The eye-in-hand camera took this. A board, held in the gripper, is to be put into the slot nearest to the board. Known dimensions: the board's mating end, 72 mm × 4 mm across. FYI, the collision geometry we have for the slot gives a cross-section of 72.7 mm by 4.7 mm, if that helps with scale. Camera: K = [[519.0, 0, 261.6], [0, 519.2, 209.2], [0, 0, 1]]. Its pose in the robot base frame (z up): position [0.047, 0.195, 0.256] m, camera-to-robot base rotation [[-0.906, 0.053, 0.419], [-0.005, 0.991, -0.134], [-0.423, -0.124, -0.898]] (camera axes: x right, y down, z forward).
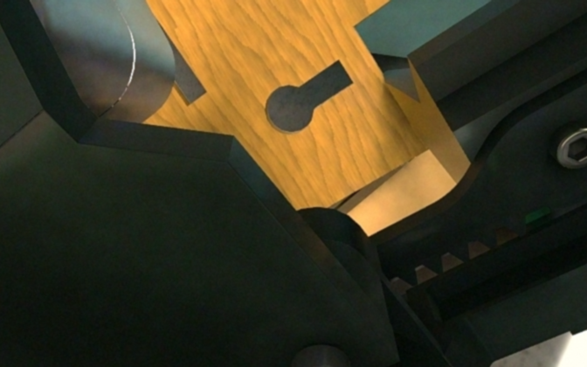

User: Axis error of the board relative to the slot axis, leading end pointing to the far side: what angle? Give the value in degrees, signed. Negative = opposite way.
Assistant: +2
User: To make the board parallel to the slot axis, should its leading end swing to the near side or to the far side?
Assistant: near side
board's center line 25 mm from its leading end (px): [281, 142]
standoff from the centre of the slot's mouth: 0.98 cm
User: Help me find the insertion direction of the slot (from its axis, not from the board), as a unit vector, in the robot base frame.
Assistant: [-0.52, 0.69, -0.49]
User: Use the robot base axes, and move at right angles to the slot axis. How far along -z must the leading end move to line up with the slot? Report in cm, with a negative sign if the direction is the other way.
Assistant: +2.76
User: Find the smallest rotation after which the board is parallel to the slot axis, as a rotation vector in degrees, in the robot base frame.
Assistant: [-2, 3, 7]
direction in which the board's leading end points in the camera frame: [0.56, 0.81, 0.17]
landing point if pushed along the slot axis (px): [345, 229]
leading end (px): [325, 207]
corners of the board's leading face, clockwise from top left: [238, 256], [427, 147], [428, 150], [235, 261]
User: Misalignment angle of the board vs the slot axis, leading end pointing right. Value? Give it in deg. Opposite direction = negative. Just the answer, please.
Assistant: -8
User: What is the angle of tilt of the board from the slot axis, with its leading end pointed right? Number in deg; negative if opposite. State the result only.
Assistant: -8
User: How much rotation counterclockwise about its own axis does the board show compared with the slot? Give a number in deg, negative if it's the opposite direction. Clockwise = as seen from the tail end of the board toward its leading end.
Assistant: -7
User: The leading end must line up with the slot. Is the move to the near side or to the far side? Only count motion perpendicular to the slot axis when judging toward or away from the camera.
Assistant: far side
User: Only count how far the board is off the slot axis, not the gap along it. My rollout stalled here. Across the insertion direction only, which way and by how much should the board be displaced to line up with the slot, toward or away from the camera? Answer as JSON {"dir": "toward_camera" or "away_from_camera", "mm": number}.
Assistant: {"dir": "away_from_camera", "mm": 32.0}
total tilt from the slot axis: 9 deg
